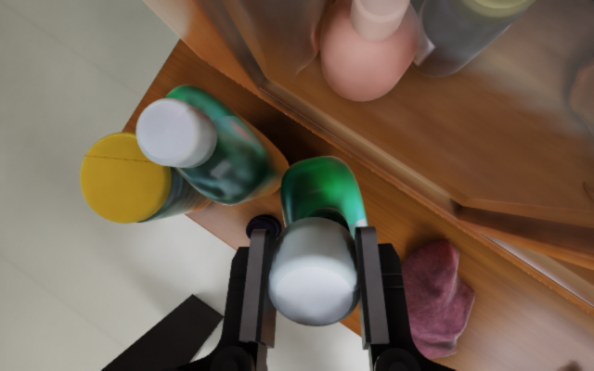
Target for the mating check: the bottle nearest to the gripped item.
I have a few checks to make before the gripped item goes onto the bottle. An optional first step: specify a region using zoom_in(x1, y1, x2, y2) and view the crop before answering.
zoom_in(260, 190, 380, 310)
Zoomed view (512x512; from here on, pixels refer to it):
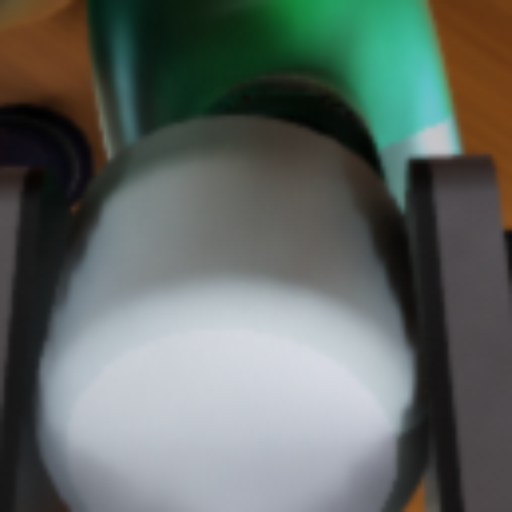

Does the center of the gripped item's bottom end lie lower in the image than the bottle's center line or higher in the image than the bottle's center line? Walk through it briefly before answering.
Leading end at (238, 261), bottle at (280, 203)
Gap along the axis ≈ 17.4 mm
Pushed straight on, it lands at (243, 226)
Its miss has a component of 23.2 px toward the bottom of the picture
Scale that way ≈ 9.78 px/mm
Offset = 23.2 / 9.78 = 2.4 mm
Answer: lower

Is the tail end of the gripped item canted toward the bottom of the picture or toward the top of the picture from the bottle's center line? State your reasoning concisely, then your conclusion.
Leading end at (238, 261)
20 mm back along its center line: (231, 421)
If it were straight, that would be at (231, 314)
The difference has a component of 114.7 px toward the bottom of the picture
At about 12.95 px/mm, that's 114.7 / 12.95 = 8.9 mm
Its tail end leans asin(8.9 / 20) = 26° that way, so its leading end points toward the top of the picture
Answer: down
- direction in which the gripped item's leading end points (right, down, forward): [0.08, -0.45, 0.89]
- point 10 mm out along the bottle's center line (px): (280, 221)
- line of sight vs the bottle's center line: 9°
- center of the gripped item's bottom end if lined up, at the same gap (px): (280, 235)
